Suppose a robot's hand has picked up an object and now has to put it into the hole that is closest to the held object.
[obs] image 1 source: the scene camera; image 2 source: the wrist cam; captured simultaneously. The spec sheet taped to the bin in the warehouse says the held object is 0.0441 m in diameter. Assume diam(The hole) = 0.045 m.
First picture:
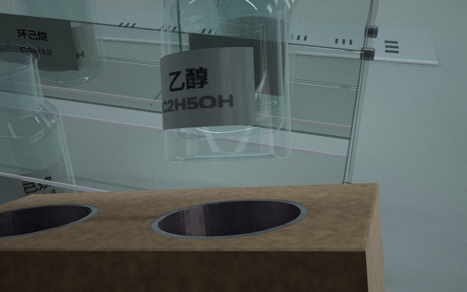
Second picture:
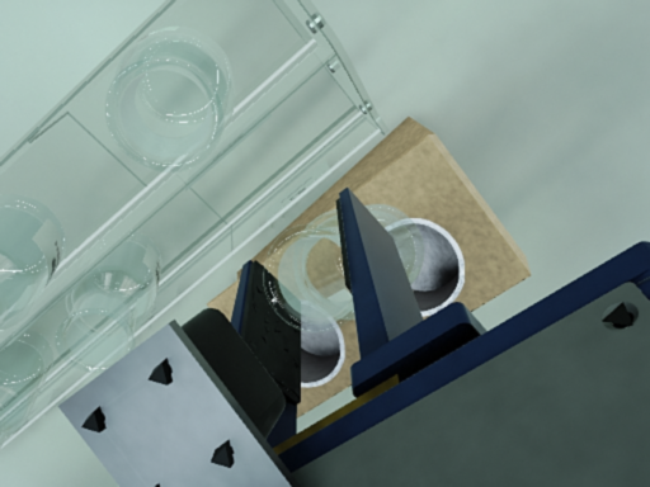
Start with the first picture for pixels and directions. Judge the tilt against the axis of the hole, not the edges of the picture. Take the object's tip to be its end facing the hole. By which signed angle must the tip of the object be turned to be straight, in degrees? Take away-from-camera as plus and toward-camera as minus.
+6°

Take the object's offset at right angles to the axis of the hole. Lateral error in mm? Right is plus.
1.4 mm

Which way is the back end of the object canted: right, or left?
It's canted right.

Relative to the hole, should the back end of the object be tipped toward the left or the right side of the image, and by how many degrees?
Toward the left side, 3 degrees

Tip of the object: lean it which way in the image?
Right

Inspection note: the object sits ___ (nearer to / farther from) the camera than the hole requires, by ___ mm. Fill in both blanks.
Farther from, 18.5 mm
